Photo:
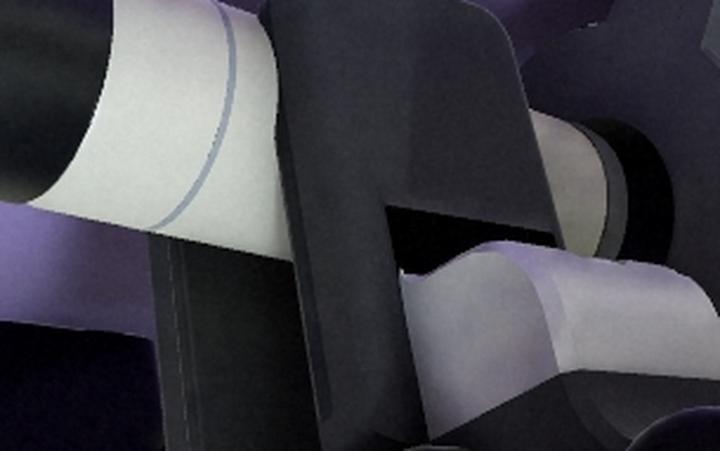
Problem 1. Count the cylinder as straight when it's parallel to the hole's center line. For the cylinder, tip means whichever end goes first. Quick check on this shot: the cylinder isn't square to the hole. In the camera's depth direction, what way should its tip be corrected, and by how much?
Away from the camera, 3°

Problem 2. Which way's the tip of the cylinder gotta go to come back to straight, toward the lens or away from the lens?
Away

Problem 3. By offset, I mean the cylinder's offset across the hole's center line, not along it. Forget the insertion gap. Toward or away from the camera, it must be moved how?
Toward the camera

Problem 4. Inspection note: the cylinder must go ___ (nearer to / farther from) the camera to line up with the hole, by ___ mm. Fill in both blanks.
Nearer to, 3 mm

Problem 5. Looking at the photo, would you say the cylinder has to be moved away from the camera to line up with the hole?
No

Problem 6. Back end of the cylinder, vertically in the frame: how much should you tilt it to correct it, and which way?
3°, down
